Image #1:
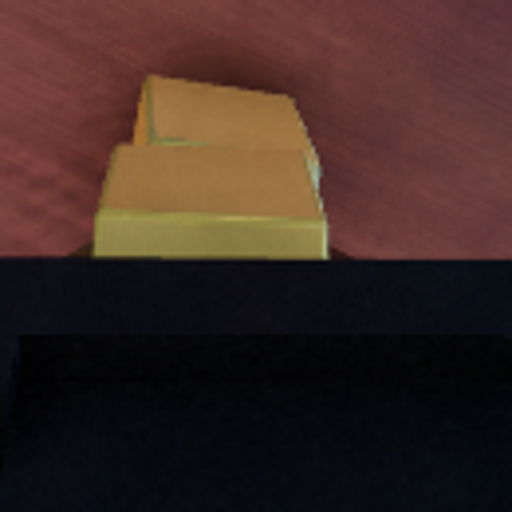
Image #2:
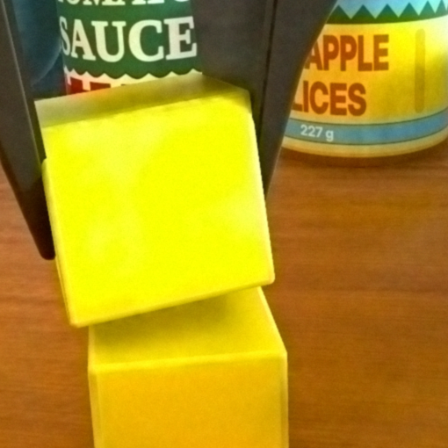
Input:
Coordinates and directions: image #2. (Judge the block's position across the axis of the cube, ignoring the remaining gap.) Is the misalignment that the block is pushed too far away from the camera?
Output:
Yes
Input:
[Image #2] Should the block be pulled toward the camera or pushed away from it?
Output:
pulled
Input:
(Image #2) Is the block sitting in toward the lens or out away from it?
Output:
out
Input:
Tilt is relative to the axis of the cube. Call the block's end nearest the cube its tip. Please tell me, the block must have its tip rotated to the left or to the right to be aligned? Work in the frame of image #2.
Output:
To the left.
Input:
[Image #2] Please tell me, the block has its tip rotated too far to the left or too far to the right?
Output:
Too far to the right.
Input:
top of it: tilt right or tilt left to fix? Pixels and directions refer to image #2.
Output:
right
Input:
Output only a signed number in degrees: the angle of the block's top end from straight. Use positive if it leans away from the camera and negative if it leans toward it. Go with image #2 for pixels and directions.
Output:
5
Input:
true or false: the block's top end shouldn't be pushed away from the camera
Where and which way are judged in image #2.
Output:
true
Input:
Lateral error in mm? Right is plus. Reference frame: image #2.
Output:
-3.1 mm
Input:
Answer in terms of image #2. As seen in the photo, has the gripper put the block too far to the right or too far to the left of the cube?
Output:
It has put it too far to the left.
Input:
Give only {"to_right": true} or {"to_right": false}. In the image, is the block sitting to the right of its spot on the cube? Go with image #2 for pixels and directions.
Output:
{"to_right": false}
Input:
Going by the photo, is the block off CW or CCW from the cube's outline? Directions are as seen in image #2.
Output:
It's off 8° CCW.
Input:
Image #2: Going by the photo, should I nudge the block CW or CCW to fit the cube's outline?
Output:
Nudge it 8° CW.
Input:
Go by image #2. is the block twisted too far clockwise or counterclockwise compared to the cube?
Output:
counterclockwise
